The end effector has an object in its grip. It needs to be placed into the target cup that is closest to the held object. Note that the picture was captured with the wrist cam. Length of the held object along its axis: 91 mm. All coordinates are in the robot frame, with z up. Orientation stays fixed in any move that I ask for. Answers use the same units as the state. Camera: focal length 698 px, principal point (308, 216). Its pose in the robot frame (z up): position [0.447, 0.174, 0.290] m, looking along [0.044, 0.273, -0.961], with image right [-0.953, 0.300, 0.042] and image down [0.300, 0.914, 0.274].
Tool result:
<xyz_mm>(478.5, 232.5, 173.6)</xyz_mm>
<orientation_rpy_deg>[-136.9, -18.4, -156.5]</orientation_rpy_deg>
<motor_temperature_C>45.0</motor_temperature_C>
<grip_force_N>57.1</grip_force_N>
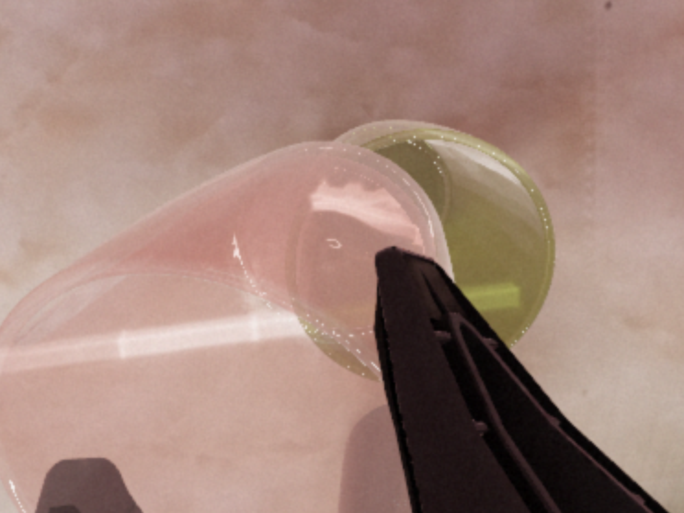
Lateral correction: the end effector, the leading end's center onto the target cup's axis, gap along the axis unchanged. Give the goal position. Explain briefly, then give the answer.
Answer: Now at (478.5, 232.5, 173.6)
Move by (-23.2, 20.1, 0.0)
x: 478.5 - 23.2 = 455.3
y: 232.5 + 20.1 = 252.6
z: 173.6 + 0.0 = 173.6
=> (455.3, 252.6, 173.6)
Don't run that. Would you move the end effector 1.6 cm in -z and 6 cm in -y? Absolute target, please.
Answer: (478.5, 172.5, 157.6)
